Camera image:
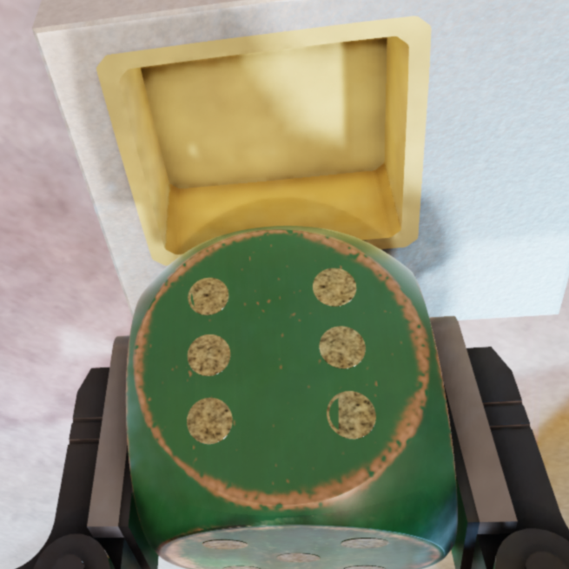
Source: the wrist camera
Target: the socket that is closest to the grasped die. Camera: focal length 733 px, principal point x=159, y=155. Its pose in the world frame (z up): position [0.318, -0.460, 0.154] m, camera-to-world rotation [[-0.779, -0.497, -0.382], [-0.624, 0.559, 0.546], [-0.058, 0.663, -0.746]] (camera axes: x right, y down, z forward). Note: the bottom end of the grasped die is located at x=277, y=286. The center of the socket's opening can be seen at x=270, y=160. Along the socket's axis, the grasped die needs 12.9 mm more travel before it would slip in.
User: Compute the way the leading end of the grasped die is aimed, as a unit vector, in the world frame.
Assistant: [0.12, -0.12, -0.99]
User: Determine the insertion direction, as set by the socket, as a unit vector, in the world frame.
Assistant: [0.00, 0.00, -1.00]
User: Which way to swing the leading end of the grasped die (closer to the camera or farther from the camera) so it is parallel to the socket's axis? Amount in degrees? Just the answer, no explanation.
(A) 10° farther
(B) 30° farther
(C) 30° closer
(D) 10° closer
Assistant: A
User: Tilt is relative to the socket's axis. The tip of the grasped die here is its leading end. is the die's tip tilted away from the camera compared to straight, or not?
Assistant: no
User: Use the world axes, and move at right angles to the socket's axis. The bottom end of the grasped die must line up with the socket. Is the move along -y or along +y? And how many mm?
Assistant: -y, 16 mm
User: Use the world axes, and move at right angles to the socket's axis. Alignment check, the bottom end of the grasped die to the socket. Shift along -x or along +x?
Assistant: +x
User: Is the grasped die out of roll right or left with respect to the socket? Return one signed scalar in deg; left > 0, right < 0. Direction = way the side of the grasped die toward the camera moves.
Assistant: 1
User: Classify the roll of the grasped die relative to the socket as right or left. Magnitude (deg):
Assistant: left, 1°
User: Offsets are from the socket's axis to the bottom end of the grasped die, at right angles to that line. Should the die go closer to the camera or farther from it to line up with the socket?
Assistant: Closer
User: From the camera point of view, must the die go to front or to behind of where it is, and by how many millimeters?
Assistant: To front, 23 mm
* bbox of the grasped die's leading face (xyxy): [159, 220, 400, 337]
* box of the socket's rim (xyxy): [115, 33, 410, 255]
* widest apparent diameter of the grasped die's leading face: 241 px
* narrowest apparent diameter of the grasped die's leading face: 116 px
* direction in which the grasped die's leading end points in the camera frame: [0.03, -0.78, 0.62]
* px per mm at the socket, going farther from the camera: 3.8
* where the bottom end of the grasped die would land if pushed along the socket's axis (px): x=273, y=239
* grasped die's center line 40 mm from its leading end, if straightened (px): x=292, y=480
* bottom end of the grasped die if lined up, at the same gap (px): x=274, y=207
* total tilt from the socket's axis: 10°
